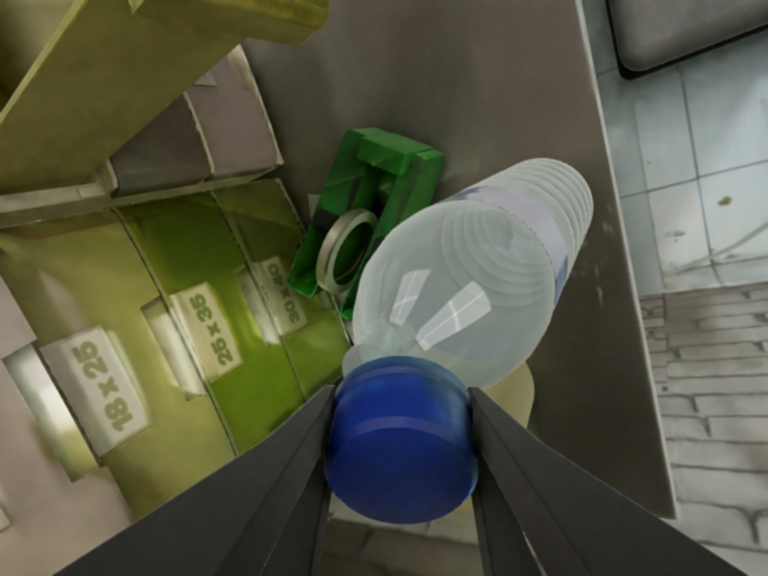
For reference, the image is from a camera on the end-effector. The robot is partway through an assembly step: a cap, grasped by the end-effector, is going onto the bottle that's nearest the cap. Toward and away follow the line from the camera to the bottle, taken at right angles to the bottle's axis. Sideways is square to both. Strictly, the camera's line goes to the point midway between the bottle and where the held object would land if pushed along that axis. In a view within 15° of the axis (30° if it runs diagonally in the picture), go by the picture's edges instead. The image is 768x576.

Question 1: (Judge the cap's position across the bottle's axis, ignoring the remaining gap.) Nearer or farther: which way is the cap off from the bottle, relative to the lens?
Nearer

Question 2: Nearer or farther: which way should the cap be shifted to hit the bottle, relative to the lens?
Farther

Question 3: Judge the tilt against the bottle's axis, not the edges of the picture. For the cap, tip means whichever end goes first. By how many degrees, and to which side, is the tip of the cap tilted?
23.9° to the left

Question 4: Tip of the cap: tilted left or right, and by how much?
Left by 23.9°

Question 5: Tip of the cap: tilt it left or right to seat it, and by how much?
Right by 23.9°

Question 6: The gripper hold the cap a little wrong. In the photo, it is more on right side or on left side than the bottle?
Right side

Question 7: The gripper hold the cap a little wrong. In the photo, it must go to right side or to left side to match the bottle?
Left side

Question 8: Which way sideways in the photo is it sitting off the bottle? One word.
right
